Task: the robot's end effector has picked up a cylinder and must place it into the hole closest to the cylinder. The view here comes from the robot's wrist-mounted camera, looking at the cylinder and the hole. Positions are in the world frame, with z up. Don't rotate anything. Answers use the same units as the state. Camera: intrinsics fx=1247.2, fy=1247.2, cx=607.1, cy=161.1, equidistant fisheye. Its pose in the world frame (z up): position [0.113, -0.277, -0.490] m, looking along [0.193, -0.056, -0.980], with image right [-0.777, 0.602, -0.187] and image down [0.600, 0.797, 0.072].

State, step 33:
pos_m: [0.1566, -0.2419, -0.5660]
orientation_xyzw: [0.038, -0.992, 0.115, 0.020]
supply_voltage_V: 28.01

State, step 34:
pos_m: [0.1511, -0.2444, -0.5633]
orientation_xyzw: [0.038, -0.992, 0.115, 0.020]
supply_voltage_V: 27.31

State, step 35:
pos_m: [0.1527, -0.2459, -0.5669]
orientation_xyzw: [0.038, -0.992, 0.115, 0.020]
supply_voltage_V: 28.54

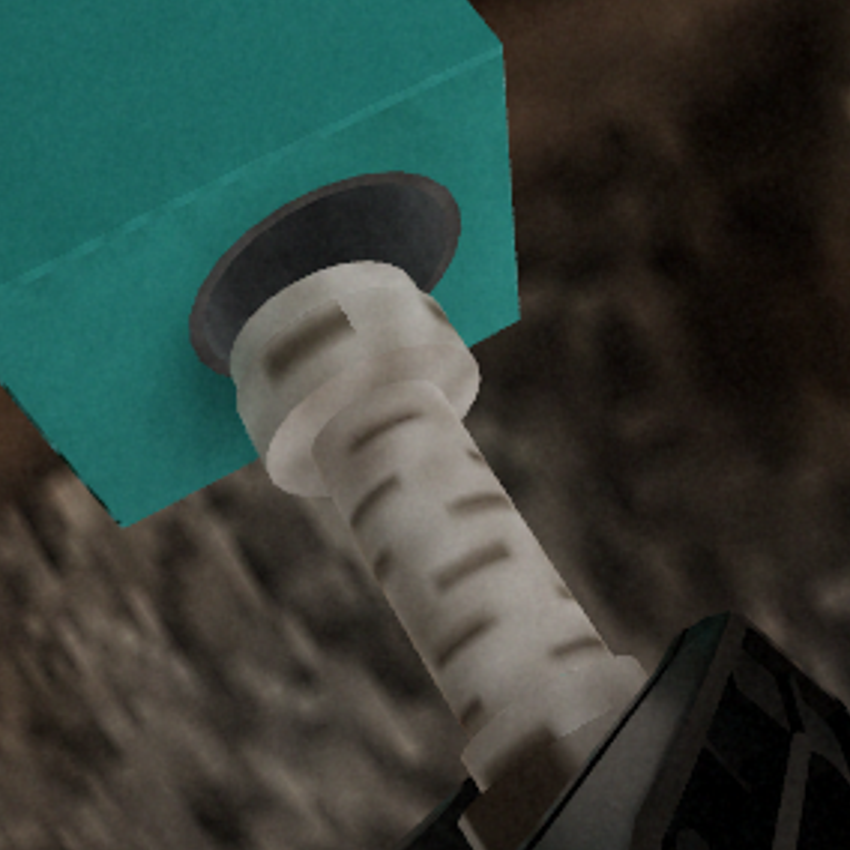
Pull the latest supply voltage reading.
28.54 V
